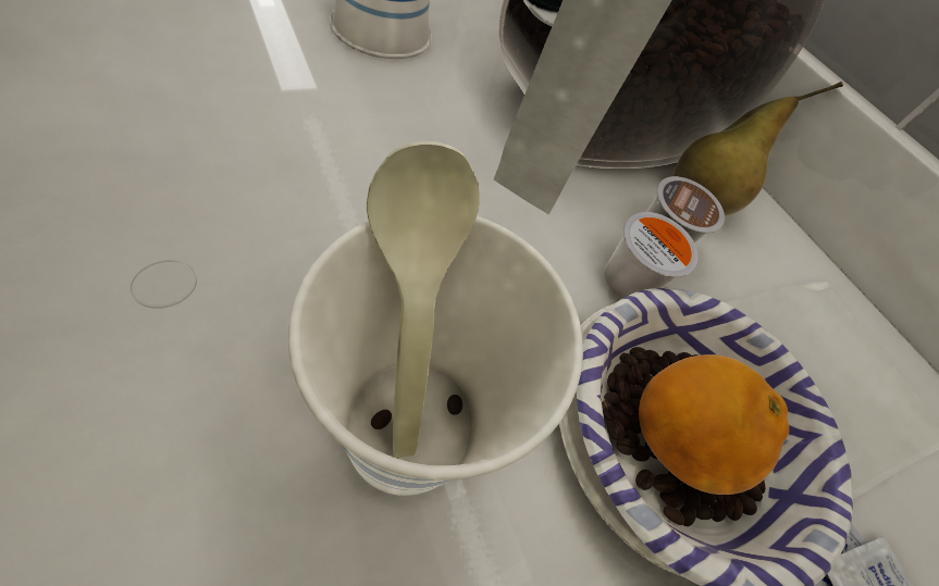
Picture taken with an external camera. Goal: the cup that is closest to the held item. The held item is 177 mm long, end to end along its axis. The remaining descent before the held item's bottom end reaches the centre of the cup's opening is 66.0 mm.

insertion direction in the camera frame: [-0.27, 0.60, 0.76]
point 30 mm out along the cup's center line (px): (467,265)
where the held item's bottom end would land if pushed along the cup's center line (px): (458,343)
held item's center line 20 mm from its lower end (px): (561,116)

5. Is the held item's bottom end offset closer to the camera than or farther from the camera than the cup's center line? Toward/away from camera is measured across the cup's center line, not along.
closer
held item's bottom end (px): (520,197)
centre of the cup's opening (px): (448,319)

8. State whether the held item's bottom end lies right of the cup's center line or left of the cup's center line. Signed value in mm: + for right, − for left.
5.4

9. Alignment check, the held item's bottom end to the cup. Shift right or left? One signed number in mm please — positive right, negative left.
-5.4
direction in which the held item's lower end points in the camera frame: [-0.32, 0.59, 0.74]
